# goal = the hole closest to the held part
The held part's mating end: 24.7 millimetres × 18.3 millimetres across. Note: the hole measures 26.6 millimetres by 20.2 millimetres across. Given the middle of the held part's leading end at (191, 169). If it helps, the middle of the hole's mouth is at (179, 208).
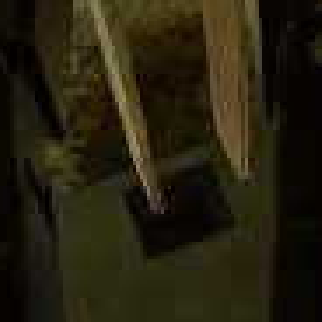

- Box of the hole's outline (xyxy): [122, 159, 237, 259]
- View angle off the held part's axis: 19.6°
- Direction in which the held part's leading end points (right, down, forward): [0.04, 0.52, 0.85]
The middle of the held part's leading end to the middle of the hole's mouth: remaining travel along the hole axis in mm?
Unclear from this far: probably 25 to 54 mm. A closer look would settle it.
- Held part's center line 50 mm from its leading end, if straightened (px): (199, 90)
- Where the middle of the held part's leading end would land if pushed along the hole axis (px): (186, 210)
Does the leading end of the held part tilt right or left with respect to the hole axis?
Right
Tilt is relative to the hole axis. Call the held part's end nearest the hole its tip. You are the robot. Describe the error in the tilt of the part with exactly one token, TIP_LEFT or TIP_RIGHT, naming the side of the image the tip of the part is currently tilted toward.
TIP_RIGHT
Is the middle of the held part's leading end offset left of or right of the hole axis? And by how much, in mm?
Right, 2.0 mm
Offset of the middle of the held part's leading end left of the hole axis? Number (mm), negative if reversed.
-2.0
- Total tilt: 5.1°
